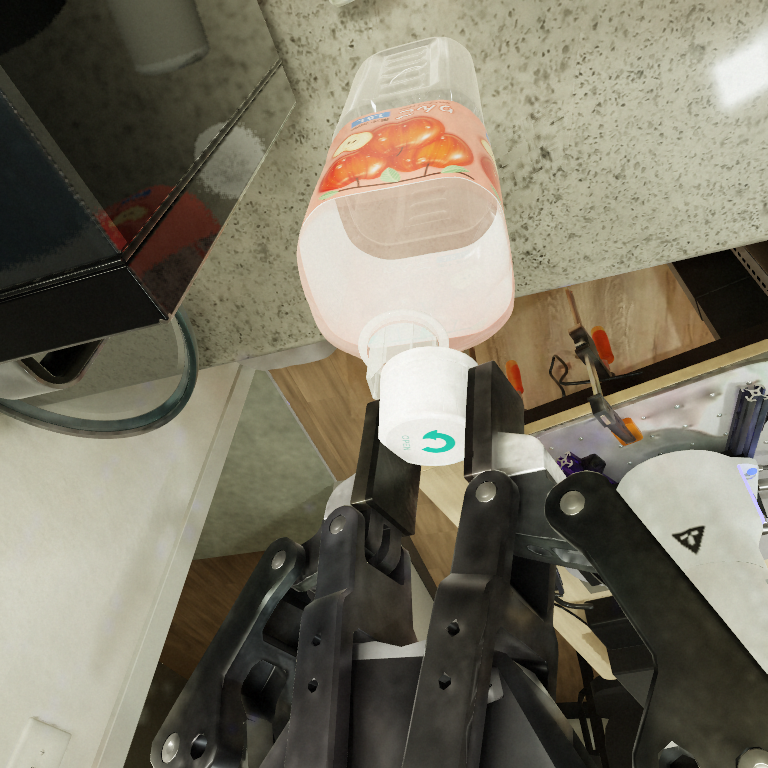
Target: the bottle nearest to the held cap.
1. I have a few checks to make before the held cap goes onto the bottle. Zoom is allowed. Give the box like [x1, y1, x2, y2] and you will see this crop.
[340, 260, 550, 470]
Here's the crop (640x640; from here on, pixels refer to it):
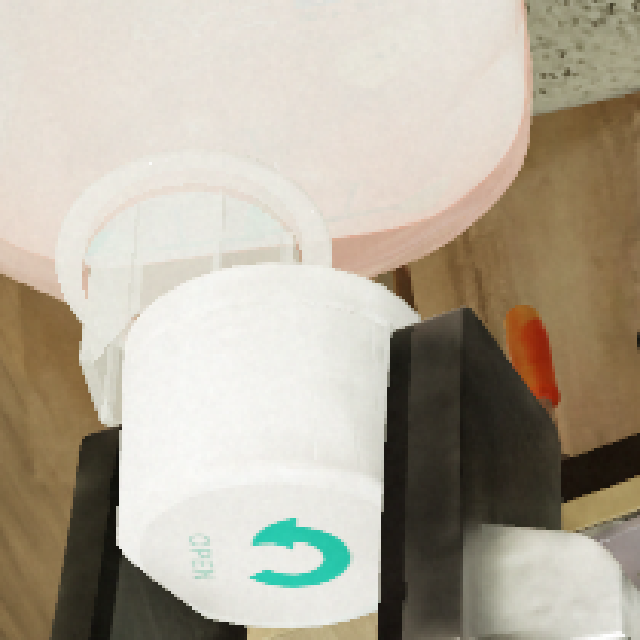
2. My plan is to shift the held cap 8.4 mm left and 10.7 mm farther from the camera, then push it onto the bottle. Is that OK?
No. Swing the held cap's rear end 10° closer to the camera, pivoting on its leading end. Then make that move, and push it straight on.
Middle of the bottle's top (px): (195, 379)
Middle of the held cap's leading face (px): (276, 359)
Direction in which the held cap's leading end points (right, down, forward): [0.06, -0.80, 0.59]
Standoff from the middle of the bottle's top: 8.1 mm
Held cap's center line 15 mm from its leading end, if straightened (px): (276, 467)
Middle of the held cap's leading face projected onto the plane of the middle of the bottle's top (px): (276, 306)
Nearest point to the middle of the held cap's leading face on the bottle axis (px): (193, 432)
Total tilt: 10°
